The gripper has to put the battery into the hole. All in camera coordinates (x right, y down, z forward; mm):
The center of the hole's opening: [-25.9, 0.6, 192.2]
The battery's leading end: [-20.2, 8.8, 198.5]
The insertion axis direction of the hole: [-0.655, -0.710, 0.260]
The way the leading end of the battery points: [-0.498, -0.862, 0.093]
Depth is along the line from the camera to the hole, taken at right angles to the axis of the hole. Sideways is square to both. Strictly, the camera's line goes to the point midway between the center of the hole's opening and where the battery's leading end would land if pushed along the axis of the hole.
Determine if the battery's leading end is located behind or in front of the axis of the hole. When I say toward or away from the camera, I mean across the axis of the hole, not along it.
Behind
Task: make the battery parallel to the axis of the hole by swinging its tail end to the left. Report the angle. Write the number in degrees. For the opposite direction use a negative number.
-12
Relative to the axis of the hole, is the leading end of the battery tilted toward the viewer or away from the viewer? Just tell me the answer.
Toward
